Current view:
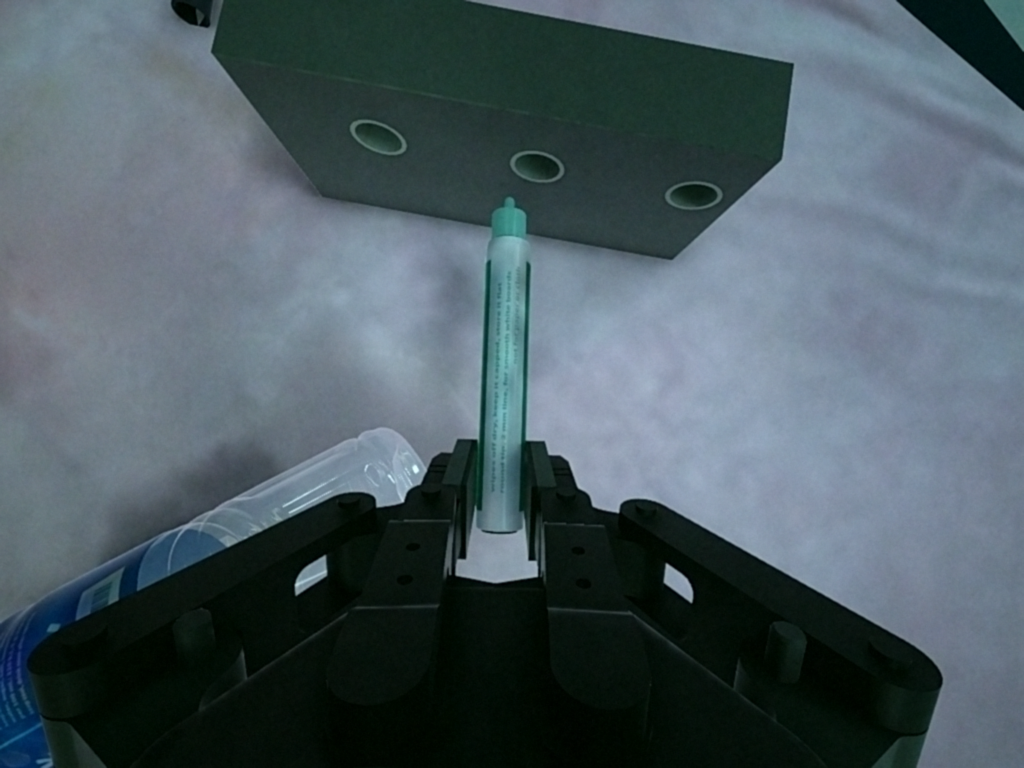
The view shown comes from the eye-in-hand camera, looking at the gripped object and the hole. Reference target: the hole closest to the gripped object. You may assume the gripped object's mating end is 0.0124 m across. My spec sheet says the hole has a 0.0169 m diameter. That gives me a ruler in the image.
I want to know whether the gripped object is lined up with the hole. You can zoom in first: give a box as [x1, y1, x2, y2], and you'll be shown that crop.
[400, 90, 620, 310]
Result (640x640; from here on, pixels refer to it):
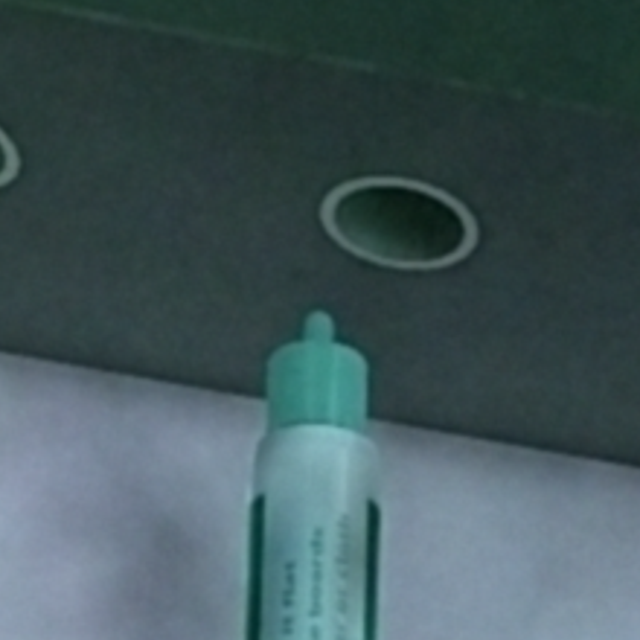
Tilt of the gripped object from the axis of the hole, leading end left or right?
left
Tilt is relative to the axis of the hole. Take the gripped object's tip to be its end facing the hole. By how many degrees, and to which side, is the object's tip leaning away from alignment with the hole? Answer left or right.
8 degrees, left
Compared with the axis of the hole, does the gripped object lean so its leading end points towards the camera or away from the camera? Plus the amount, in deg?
away, 5°
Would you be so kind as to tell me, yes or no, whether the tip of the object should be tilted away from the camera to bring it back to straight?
No
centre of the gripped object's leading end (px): (319, 313)
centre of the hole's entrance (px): (399, 225)
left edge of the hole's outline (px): (333, 212)
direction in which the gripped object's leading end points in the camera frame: [0.03, -0.99, 0.16]
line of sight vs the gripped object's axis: 59°
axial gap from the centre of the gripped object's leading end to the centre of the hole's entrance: 13 mm
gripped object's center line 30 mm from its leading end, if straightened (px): (278, 541)
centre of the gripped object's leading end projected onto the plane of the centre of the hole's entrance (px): (336, 214)
